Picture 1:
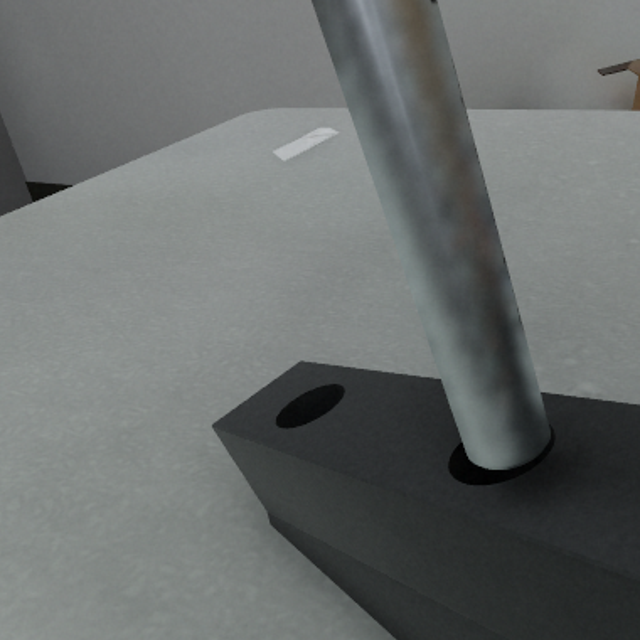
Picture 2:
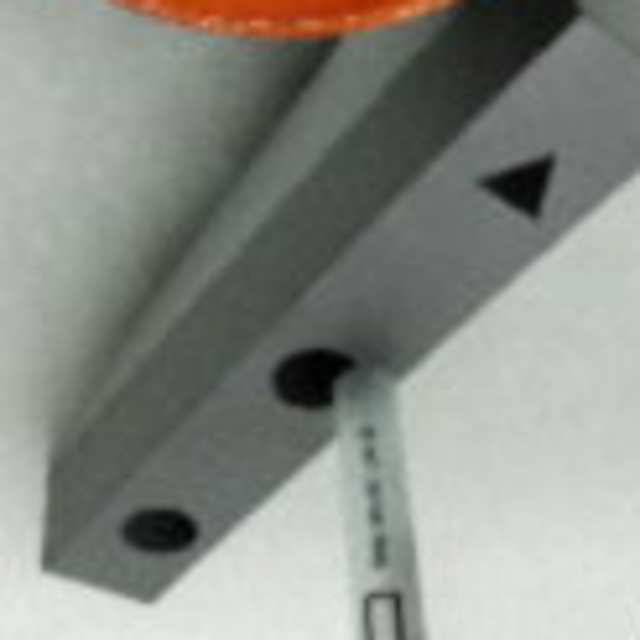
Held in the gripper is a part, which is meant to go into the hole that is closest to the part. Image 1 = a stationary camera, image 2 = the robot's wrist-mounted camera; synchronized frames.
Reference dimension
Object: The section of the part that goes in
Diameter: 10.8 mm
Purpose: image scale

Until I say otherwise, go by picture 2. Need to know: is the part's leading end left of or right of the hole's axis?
right
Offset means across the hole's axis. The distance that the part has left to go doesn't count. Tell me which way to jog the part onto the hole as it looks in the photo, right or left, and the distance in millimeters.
Left, 8.1 millimeters
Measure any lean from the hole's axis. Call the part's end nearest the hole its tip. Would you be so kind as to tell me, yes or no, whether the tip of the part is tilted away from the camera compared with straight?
Yes
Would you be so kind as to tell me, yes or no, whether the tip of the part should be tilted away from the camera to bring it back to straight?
No
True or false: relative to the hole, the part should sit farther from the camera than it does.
True
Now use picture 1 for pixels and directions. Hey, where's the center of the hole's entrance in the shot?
(500, 449)
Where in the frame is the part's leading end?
(509, 448)
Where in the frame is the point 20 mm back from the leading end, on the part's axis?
(466, 303)
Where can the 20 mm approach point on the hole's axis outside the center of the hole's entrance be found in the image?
(450, 325)
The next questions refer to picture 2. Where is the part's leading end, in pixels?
(363, 385)
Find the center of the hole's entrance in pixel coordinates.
(316, 379)
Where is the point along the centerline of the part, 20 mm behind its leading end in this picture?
(373, 472)
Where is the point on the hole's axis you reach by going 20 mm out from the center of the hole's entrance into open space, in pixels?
(324, 469)
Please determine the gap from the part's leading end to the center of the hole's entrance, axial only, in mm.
4.9 mm
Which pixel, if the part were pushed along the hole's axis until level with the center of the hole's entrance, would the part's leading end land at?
(361, 364)
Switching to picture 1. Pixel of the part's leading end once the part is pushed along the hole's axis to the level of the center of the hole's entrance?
(521, 478)
